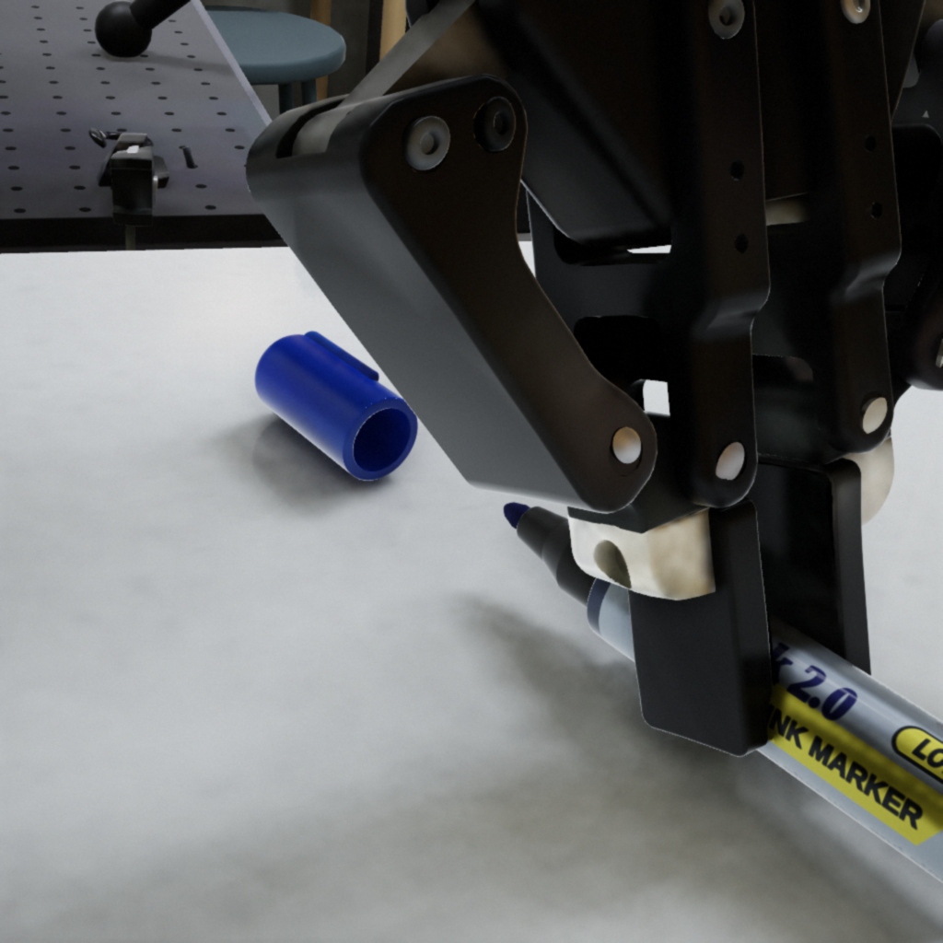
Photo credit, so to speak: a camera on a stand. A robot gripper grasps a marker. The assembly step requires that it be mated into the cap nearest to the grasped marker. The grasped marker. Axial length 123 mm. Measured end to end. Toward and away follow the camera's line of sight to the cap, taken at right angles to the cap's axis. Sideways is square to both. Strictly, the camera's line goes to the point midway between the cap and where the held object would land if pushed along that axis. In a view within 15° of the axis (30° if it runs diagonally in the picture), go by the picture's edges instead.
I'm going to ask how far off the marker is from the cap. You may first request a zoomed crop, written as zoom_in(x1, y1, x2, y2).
zoom_in(250, 290, 610, 650)
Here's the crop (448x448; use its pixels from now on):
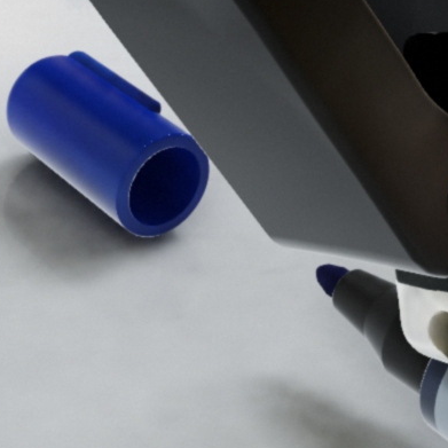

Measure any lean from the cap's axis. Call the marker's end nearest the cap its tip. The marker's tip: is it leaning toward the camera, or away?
away

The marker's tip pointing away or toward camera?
away

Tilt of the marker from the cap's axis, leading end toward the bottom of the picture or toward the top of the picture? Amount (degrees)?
1° down
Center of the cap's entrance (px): (164, 186)
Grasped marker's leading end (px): (318, 269)
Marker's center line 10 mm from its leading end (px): (364, 300)
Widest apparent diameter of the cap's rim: 87 px
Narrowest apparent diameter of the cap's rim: 60 px
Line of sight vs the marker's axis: 50°
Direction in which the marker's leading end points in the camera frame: [-0.62, -0.41, 0.66]
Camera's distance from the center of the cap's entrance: 28.3 cm
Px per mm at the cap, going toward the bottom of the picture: 6.5
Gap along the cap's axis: 33.9 mm
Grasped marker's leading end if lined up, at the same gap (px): (303, 288)
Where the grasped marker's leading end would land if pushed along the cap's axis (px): (178, 168)
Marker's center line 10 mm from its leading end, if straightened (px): (364, 302)
